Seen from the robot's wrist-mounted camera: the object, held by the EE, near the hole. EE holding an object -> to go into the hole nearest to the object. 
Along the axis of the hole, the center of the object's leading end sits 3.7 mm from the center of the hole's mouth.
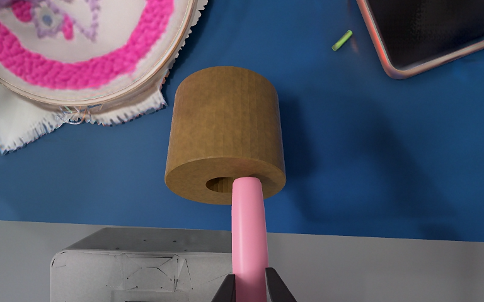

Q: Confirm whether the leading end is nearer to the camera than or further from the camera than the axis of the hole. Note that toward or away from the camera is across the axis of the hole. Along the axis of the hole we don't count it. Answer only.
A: nearer
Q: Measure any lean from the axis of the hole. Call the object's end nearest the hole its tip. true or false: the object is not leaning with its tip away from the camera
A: true
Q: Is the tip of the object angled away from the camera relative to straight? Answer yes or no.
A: no
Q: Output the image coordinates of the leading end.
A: (246, 180)
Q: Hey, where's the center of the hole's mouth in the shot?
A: (225, 185)
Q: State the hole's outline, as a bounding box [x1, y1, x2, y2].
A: [205, 176, 246, 192]
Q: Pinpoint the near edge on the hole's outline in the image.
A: (225, 176)
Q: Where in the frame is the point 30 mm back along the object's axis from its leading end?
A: (250, 258)
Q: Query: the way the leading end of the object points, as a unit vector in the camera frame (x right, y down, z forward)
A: [-0.04, -0.93, 0.37]
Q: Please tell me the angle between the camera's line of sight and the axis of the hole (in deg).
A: 67°
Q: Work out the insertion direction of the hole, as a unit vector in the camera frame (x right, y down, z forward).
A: [-0.01, -0.87, 0.49]
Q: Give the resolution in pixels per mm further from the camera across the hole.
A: 0.9
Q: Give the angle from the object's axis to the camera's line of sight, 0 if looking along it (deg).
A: 74°
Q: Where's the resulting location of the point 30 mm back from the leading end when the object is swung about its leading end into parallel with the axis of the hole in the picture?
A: (248, 257)
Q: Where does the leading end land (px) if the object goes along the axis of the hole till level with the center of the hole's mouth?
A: (246, 172)
